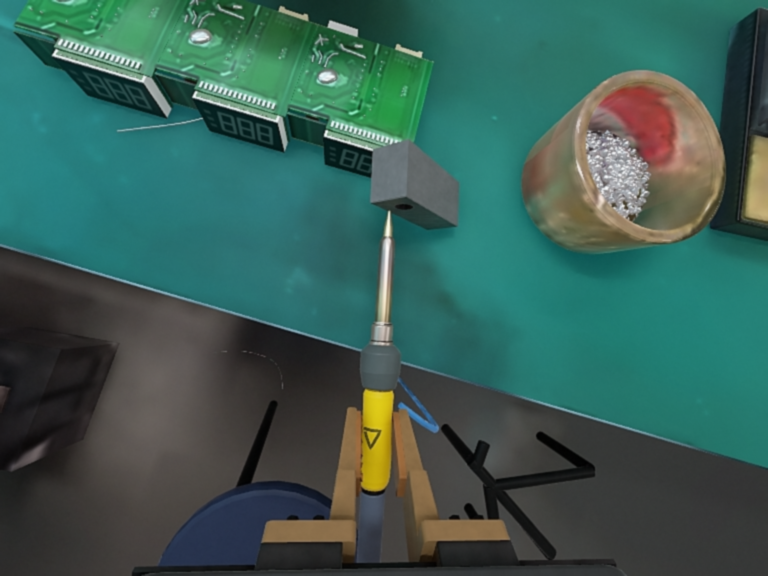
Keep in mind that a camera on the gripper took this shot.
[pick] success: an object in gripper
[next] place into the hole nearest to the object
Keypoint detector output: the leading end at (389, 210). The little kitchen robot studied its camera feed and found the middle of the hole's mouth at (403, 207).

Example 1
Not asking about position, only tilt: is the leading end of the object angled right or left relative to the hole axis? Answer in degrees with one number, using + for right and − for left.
1

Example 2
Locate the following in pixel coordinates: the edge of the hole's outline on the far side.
(403, 209)

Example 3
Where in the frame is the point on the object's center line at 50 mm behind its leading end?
(383, 310)

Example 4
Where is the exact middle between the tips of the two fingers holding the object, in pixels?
(376, 419)

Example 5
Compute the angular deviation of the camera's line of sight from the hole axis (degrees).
73°

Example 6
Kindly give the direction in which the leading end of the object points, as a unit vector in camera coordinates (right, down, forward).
[0.06, -1.00, 0.07]

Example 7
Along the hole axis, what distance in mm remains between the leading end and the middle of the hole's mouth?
1.9 mm

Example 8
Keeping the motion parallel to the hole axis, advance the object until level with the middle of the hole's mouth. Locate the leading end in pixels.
(389, 206)

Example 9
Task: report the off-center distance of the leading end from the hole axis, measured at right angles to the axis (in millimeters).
7.2 mm
